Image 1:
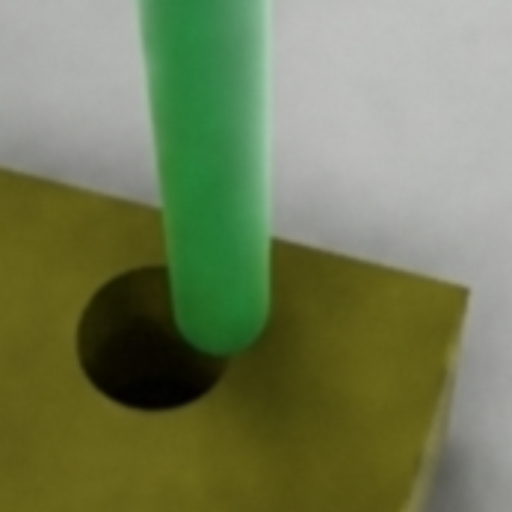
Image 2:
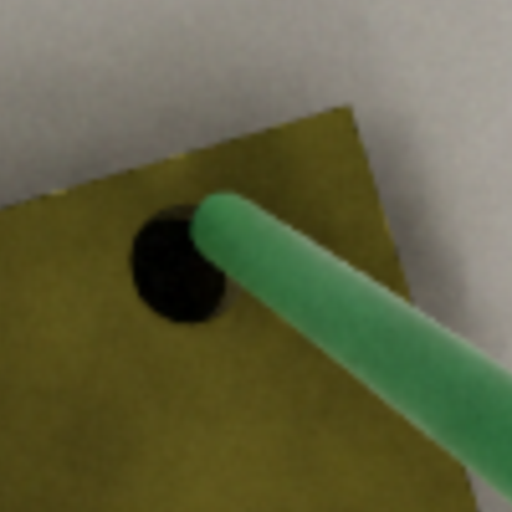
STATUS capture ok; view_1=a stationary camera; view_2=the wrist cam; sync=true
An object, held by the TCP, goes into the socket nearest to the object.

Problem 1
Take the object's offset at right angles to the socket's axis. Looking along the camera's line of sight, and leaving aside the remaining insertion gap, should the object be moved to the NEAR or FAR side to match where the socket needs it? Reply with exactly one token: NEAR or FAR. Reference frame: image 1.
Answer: NEAR
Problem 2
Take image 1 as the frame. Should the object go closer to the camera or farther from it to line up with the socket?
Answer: Closer
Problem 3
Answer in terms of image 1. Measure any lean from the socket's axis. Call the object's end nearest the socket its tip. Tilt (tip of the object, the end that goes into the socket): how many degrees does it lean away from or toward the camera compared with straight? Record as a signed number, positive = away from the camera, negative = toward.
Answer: 17.3°
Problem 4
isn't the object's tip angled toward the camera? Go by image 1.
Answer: no
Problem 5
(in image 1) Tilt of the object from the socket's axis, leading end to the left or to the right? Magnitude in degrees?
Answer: 1.8 degrees right
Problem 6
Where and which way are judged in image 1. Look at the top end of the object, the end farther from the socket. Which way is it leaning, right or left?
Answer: Left
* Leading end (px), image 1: [221, 305]
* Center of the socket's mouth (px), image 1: [156, 336]
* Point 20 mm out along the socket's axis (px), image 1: [155, 199]
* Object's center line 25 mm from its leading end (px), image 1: [215, 221]
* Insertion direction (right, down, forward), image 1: [-0.06, 0.61, 0.79]
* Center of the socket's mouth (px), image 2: [188, 263]
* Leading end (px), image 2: [225, 228]
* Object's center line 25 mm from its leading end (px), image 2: [288, 275]
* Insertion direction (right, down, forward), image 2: [-0.19, 0.16, 0.97]
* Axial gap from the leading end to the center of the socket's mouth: 3.2 mm
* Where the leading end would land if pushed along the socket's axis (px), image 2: [221, 230]
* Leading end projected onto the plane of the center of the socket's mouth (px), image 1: [221, 325]
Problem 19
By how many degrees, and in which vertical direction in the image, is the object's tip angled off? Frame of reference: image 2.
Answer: 15.2° up
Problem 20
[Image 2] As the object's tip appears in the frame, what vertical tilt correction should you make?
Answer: Tip tilted down
